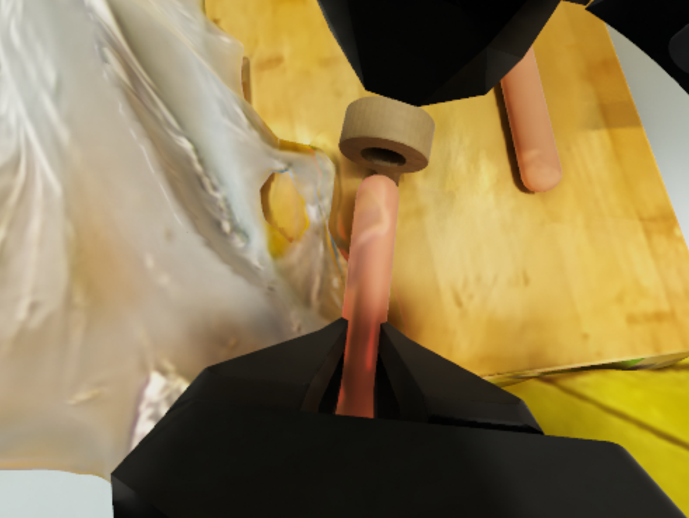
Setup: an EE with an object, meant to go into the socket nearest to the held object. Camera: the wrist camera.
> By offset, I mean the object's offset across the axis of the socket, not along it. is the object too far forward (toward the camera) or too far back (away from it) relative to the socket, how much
too far back, 3 mm
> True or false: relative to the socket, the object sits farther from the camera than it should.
True
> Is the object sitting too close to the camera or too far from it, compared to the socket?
Too far
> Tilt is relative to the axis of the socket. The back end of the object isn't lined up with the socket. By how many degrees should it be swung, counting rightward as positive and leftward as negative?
-5°
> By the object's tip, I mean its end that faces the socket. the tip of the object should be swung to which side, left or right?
right
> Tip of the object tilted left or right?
Left
